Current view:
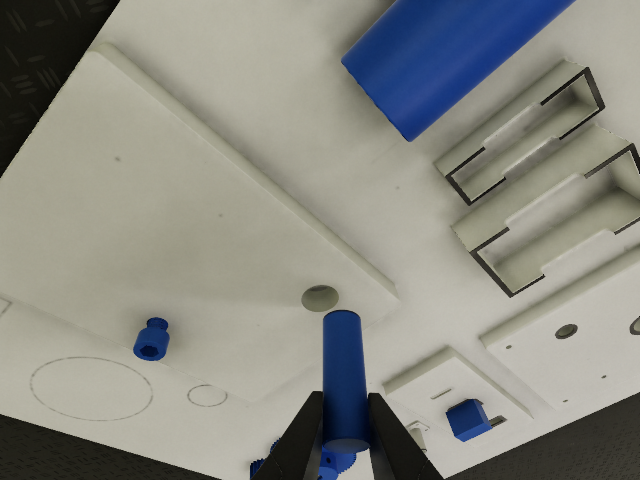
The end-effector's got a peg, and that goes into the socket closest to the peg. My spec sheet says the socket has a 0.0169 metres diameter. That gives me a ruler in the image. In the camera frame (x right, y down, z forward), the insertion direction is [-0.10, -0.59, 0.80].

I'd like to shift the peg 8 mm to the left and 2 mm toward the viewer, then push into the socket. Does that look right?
No. Swing the peg's rear end 7 deg to the right and 7 deg toward the viewer, pivoting on its leading end. Then make that move, and slide it straight in.
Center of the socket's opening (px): (320, 299)
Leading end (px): (341, 319)
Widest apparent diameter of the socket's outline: 37 px
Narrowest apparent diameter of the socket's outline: 26 px
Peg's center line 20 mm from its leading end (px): (343, 364)
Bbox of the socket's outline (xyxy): [301, 285, 338, 312]
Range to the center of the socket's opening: 17.1 cm
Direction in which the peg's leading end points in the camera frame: [0.01, -0.70, 0.71]
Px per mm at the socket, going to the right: 2.2

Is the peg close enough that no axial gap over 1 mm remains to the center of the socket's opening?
No
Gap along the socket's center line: 12 mm
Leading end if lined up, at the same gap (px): (323, 320)
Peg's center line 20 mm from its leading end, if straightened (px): (349, 359)
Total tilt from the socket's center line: 10 deg
